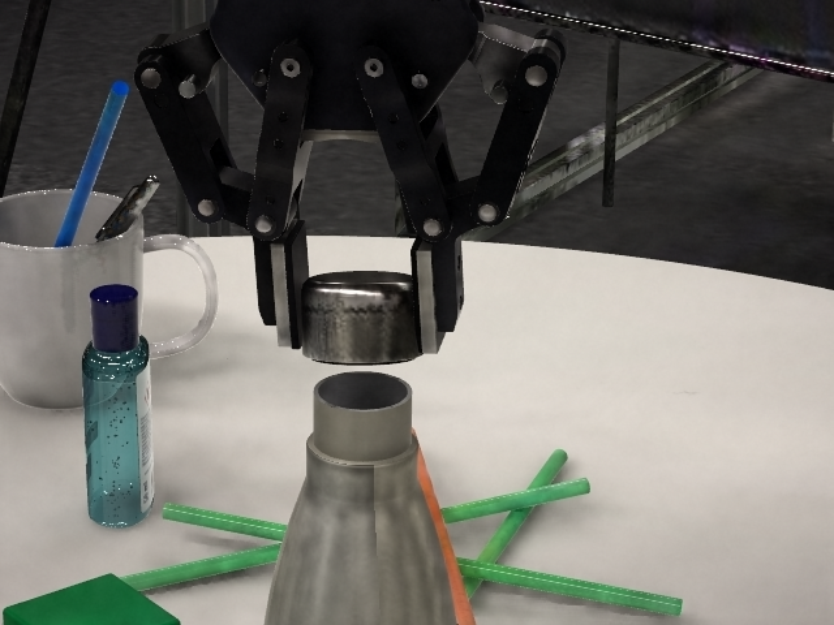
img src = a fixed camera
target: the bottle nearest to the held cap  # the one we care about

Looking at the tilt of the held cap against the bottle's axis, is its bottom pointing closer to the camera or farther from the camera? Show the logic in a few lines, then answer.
If it were straight, the held cap would be seen about 67° from end-on
It's seen about 82° from end-on
Its back end leans 82 - 67 = 15° farther from the camera, so its bottom points closer to the camera
Final answer: closer
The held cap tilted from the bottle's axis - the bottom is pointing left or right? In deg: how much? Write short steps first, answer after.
Bottom at (363, 357)
20 mm back along its center line: (362, 296)
If it were straight, that would be at (363, 300)
The difference has a component of 0.8 px left
At about 3.12 px/mm, that's 0.8 / 3.12 = 0.3 mm
Its back end leans asin(0.3 / 20) = 1° that way, so its bottom points right
Final answer: right, 1 degree
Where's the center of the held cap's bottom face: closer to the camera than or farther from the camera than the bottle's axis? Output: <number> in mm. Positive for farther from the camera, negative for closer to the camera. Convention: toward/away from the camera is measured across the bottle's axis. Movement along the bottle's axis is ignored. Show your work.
Bottom at (363, 357), bottle at (362, 390)
Gap along the axis ≈ 11.7 mm
Pushed straight on, it lands at (363, 390)
Its miss has a component of 0.0 px farther from the camera
Scale that way ≈ 1.26 px/mm
Offset = 0.0 / 1.26 = 0.0 mm
Final answer: 0.0
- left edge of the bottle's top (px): (312, 390)
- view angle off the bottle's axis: 66 degrees
